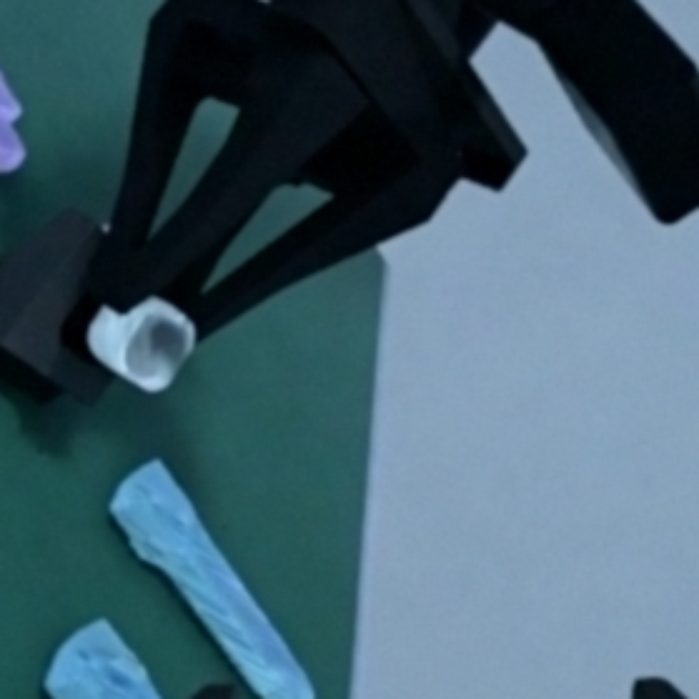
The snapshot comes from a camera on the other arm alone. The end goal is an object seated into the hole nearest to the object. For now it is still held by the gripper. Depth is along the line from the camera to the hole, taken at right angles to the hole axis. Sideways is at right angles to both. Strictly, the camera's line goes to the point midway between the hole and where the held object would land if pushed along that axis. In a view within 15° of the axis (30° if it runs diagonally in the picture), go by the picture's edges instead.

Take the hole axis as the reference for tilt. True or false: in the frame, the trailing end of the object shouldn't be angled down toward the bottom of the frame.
False
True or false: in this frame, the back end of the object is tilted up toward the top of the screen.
True
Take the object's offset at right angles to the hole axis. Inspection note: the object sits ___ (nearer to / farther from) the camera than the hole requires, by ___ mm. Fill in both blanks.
Nearer to, 3.4 mm
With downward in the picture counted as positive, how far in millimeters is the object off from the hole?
-2.7 mm
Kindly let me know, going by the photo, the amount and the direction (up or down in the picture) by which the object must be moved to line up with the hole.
Down, 2.7 mm
